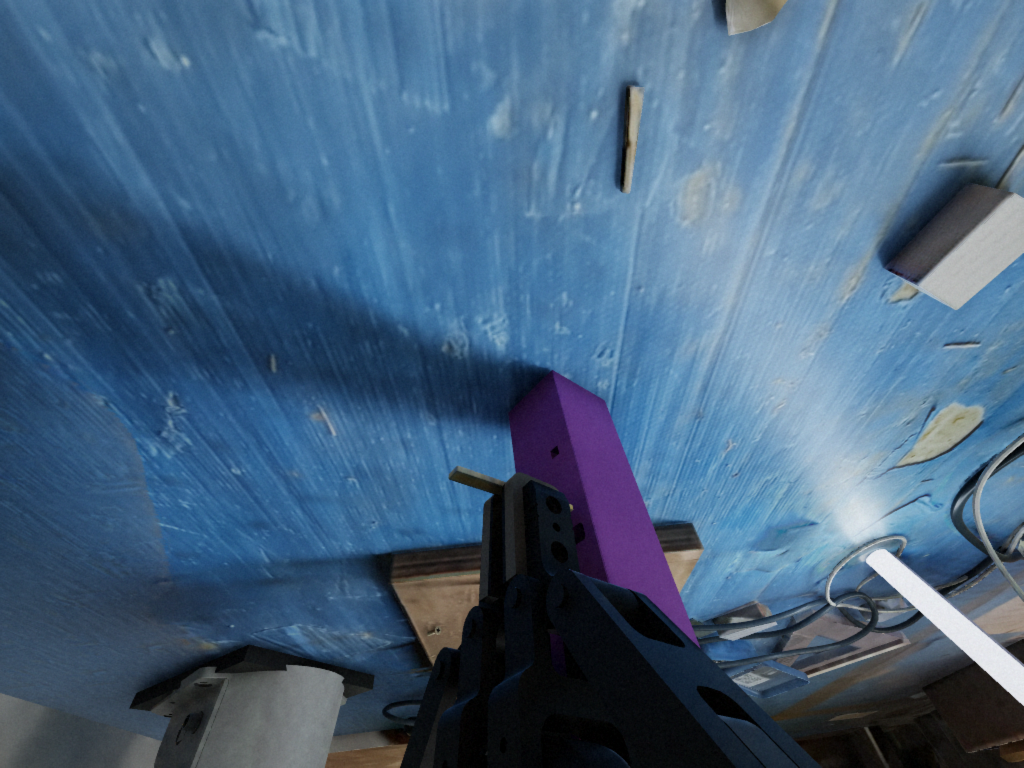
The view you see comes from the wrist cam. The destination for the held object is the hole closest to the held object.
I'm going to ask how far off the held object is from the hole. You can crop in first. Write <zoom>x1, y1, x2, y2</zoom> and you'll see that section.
<zoom>530, 430, 660, 560</zoom>
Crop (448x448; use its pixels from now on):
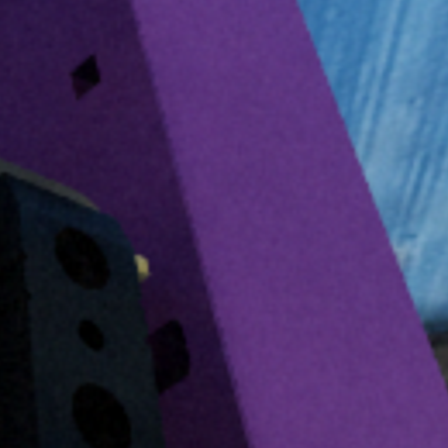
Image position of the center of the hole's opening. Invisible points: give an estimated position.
(149, 367)
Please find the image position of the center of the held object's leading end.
(135, 280)
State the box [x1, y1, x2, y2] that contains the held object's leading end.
[115, 259, 157, 301]
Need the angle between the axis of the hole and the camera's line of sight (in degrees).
47°
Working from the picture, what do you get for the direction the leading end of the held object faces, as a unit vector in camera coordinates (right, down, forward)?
[0.83, 0.38, 0.41]
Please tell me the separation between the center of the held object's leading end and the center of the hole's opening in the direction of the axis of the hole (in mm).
1.7 mm
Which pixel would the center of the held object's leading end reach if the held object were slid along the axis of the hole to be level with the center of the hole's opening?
(146, 284)
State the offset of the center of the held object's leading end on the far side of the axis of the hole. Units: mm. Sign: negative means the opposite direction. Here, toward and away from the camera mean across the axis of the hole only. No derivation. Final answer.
4.3
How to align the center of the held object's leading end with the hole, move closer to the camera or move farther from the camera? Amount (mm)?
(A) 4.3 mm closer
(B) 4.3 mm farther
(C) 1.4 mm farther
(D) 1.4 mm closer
A
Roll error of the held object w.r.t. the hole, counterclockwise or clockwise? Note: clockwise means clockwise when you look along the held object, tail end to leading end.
Clockwise
